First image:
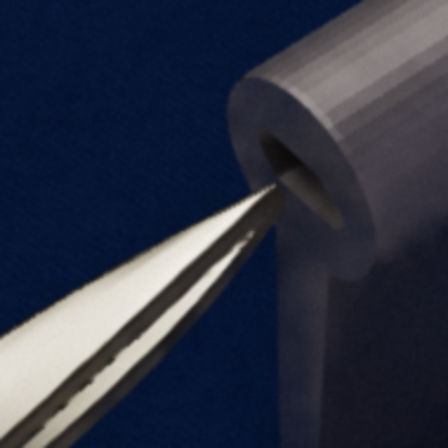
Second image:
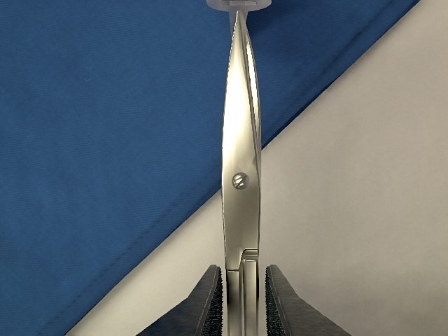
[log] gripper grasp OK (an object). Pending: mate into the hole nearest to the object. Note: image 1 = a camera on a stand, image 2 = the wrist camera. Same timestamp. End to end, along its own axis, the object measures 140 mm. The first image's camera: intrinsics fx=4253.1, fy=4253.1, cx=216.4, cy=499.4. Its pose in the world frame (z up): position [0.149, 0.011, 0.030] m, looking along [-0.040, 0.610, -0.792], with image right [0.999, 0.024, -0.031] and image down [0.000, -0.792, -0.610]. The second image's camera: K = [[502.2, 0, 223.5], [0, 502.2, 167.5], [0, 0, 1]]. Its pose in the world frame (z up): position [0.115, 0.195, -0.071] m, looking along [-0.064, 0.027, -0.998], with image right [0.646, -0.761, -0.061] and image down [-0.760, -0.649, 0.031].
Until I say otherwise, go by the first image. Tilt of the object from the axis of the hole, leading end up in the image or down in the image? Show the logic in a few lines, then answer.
Leading end at [283, 191]
20 mm back along its center line: [78, 351]
If it were straight, that would be at [73, 326]
The difference has a component of 24.3 px down in the image
At about 13.68 px/mm, that's 24.3 / 13.68 = 1.8 mm
Its tail end leans asin(1.8 / 20) = 5° that way, so its leading end points up in the image
Answer: Up
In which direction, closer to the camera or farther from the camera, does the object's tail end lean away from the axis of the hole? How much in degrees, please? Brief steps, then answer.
If it were straight, the object would be seen about 65° from end-on
It's seen about 72° from end-on
Its tail end leans 72 - 65 = 7° farther from the camera, so its leading end points closer to the camera
Answer: 7° farther
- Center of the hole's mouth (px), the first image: [300, 179]
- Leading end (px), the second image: [239, 9]
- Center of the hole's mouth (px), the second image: [239, 3]
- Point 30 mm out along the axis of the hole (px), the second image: [239, 114]
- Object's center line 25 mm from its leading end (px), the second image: [240, 102]
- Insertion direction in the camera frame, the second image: [-0.01, -1.00, -0.03]
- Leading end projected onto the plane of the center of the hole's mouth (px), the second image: [239, 3]
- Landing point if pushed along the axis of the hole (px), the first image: [301, 180]
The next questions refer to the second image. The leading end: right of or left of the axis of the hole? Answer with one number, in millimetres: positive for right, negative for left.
0.0
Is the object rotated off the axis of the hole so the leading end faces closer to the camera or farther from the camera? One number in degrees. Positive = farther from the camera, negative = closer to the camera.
-8
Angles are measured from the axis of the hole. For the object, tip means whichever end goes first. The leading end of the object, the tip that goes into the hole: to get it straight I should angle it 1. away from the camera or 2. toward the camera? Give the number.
1
